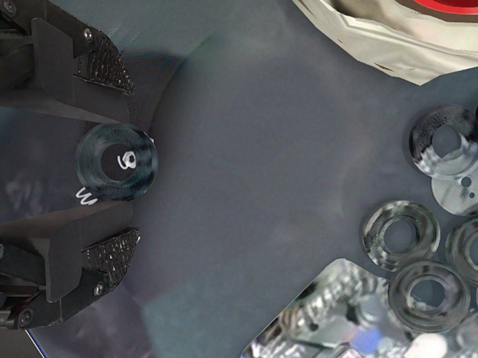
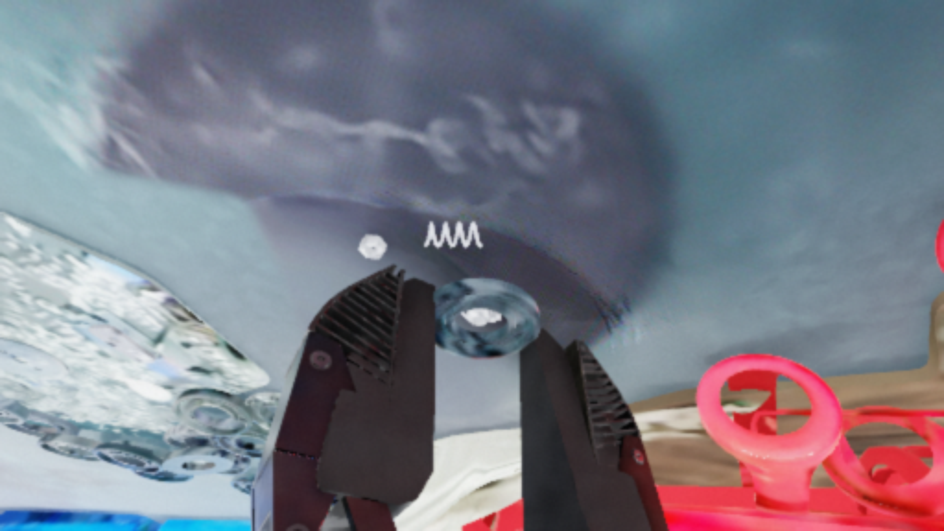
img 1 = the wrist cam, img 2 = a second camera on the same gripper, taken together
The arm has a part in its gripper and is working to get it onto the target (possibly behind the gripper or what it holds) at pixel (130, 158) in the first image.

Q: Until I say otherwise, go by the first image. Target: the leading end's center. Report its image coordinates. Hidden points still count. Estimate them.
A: (119, 162)
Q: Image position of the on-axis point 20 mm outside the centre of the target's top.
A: (117, 157)
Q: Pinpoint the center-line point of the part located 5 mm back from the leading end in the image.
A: (116, 162)
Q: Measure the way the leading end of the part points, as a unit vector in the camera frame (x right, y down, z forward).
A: [0.00, -0.04, 1.00]
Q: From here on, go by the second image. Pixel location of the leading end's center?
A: (481, 316)
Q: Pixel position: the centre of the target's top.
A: (479, 319)
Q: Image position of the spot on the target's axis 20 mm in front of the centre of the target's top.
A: (477, 361)
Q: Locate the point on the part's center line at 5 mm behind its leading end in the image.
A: (480, 326)
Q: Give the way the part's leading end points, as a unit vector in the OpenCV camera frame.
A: [0.04, -0.72, 0.69]
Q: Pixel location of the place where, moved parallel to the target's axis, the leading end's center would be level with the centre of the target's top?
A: (481, 311)
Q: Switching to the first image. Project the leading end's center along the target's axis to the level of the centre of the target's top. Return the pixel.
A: (121, 162)
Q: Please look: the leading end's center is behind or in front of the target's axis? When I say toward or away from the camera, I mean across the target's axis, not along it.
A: Behind
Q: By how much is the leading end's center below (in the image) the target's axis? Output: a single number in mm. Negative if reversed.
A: 2.6
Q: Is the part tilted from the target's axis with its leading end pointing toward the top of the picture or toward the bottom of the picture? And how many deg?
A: 0 degrees
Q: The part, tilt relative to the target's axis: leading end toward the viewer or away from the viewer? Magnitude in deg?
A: 0 degrees
